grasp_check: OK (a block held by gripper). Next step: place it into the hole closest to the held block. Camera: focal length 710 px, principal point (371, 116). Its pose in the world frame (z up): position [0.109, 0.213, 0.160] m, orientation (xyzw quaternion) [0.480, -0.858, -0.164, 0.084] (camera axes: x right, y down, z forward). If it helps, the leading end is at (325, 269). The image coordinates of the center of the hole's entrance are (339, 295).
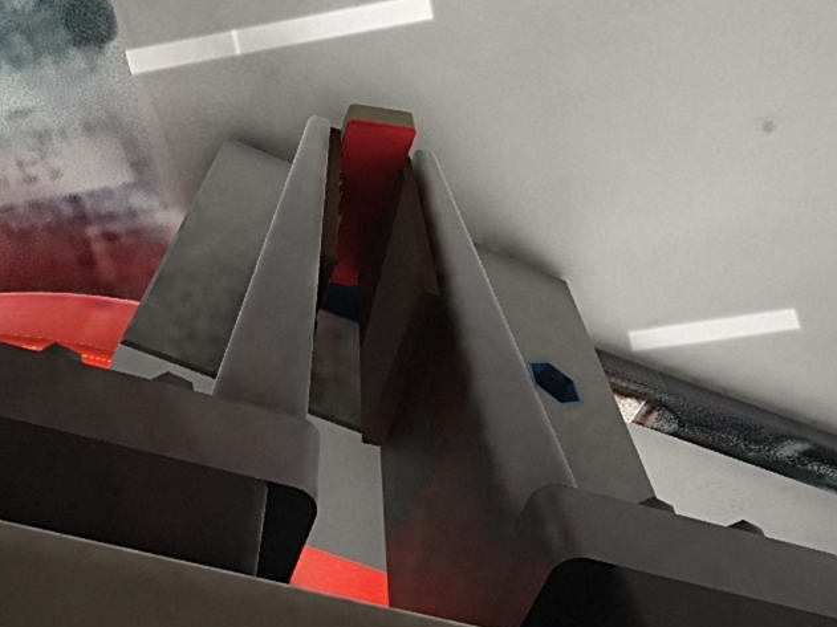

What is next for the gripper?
Swing the block's rear end 7 degrees right, pivoting on its leading end. Shift the block 5 mm right and 2 mm toward the camera. Then push it straight in.
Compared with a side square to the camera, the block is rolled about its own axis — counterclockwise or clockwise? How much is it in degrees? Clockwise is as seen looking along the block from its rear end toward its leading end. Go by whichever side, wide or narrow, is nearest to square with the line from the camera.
8 degrees counterclockwise
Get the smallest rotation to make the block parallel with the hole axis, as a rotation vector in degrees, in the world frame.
[-1, -1, -7]
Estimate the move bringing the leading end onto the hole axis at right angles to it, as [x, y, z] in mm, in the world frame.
[-3.5, -2.3, 2.8]
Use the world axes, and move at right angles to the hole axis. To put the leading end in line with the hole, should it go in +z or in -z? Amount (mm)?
3 mm +z
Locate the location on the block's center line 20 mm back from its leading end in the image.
(357, 180)
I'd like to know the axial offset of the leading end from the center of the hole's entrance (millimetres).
2
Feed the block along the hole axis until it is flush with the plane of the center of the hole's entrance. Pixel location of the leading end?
(320, 279)
